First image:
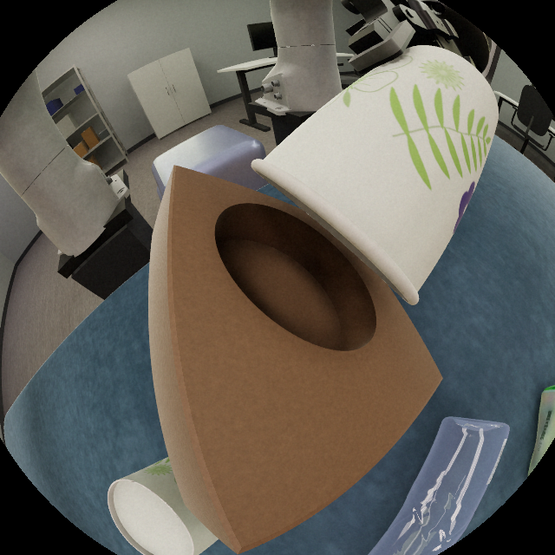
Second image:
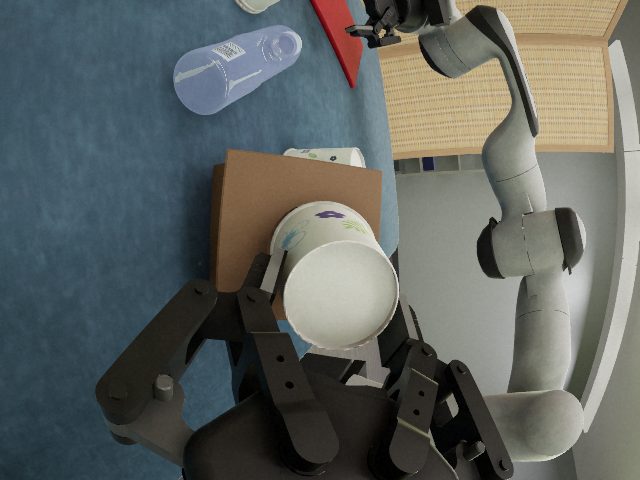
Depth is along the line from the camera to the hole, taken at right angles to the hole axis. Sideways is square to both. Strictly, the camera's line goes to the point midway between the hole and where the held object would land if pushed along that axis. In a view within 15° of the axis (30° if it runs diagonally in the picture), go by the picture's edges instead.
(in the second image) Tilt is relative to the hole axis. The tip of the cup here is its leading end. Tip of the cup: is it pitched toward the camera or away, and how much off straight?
Away, 11.6°

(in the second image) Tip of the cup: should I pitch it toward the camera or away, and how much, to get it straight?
Toward, 11.6°

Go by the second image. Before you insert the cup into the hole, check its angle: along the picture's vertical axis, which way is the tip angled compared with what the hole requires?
Up

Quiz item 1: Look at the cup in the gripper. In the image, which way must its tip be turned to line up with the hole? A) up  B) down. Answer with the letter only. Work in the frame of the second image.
B

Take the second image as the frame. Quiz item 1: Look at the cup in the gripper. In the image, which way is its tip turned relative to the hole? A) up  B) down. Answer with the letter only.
A
